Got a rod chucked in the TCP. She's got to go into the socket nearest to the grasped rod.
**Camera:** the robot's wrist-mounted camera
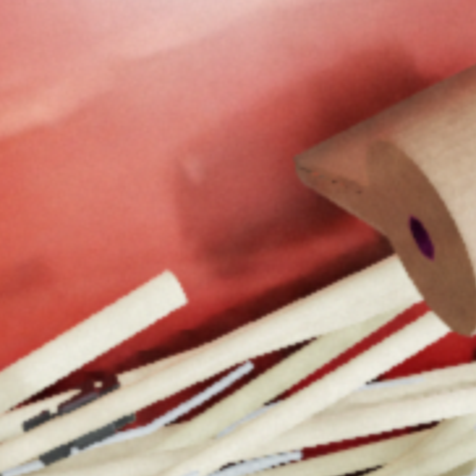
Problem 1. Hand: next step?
Tilt the rod's back end 3.6 degrees toward the top of the picture and 6.0 degrees away from the viewer, pivoting on its leading end. Shift the rod 10 mm toward the bottom of the picture and 4 mm toward the viewer. Then push it straight in.

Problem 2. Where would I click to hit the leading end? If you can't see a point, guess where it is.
(177, 286)

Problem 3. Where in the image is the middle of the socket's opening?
(421, 237)

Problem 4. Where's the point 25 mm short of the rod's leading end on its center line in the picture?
(28, 375)

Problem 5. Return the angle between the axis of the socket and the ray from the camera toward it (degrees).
69.9 degrees

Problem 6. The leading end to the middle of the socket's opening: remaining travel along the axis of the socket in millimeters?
35 mm

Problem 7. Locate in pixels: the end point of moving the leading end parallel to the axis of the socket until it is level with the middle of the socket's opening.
(381, 179)

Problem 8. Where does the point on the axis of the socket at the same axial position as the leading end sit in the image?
(210, 347)

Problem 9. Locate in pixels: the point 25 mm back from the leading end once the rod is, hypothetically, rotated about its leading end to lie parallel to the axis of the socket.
(25, 366)
